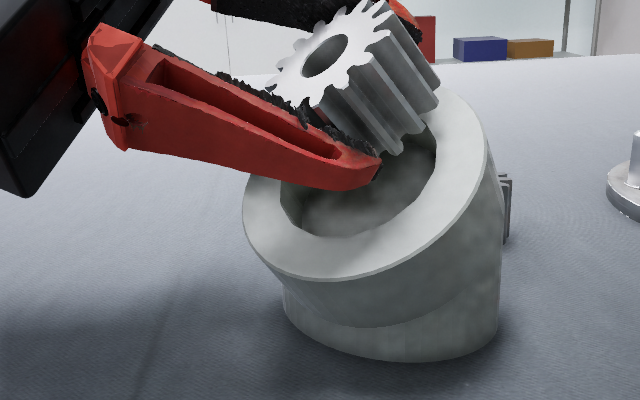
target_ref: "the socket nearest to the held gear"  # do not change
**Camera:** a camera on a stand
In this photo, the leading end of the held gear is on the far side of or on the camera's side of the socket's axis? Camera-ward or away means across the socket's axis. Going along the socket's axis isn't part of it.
Far side

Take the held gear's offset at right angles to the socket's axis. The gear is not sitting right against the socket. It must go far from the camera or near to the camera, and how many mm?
Near to the camera, by 8 mm.

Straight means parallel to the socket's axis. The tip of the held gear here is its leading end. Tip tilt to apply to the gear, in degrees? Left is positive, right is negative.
+11.1°

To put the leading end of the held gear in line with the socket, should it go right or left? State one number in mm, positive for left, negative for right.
12

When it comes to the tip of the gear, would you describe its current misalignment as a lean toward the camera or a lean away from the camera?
Toward
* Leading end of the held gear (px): (374, 119)
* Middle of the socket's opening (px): (354, 167)
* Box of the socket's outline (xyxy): [280, 108, 436, 236]
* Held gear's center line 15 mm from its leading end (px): (345, 82)
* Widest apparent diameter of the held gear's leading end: 149 px
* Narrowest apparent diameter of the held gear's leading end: 78 px
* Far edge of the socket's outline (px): (332, 121)
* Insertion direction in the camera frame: [0.40, 0.61, 0.69]
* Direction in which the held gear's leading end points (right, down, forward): [0.59, 0.58, 0.56]
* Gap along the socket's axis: 6 mm
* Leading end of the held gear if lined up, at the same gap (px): (347, 155)
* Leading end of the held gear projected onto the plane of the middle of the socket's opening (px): (381, 132)
